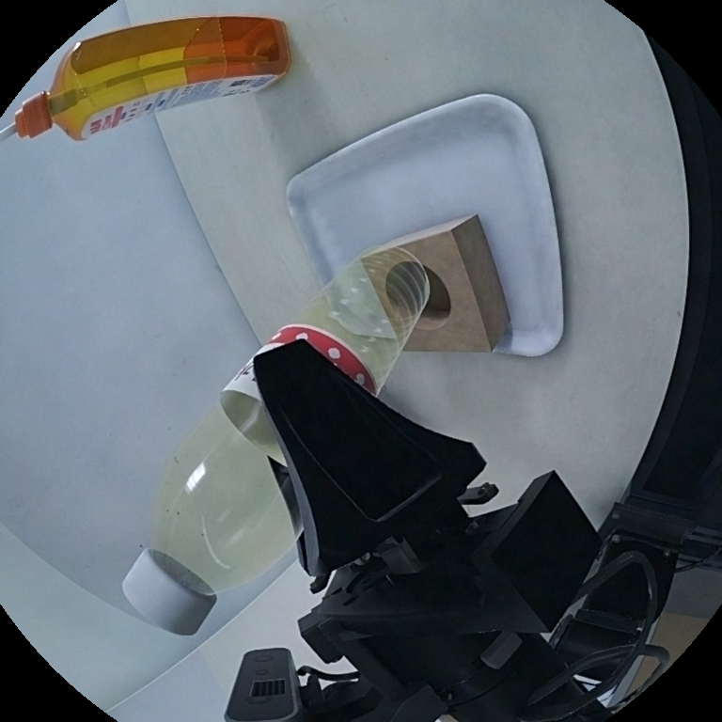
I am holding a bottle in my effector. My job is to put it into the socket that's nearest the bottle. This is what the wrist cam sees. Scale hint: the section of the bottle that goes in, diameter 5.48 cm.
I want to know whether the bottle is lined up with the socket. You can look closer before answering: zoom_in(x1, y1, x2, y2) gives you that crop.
zoom_in(130, 150, 530, 550)
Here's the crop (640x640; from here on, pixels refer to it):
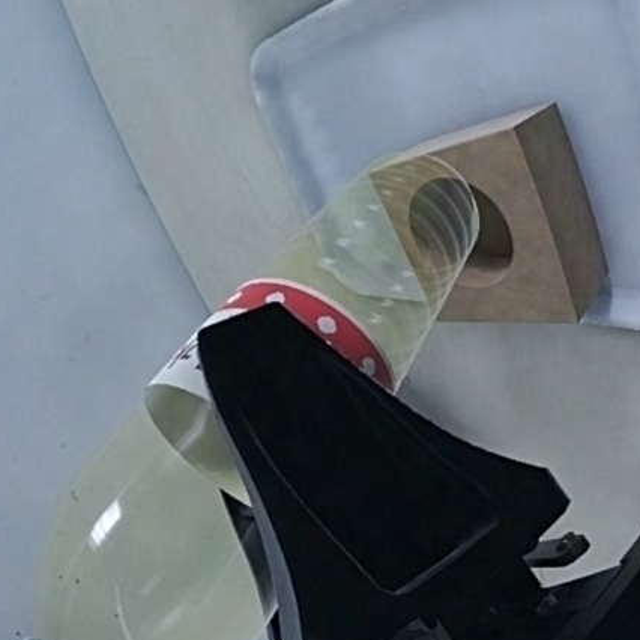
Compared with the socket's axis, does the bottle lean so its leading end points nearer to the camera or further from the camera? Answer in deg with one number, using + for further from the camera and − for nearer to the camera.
10
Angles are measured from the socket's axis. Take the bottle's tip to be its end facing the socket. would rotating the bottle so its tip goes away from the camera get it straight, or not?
no
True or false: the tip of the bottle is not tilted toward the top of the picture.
False
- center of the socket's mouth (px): (458, 234)
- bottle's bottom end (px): (424, 201)
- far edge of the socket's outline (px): (424, 258)
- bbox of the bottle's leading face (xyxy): [376, 152, 474, 246]
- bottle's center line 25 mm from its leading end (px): (402, 229)
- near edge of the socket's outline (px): (498, 207)
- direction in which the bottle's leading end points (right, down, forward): [0.42, -0.65, 0.63]
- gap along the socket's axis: 10 mm
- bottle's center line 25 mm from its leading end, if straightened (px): (388, 226)
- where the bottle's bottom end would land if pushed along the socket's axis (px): (436, 192)
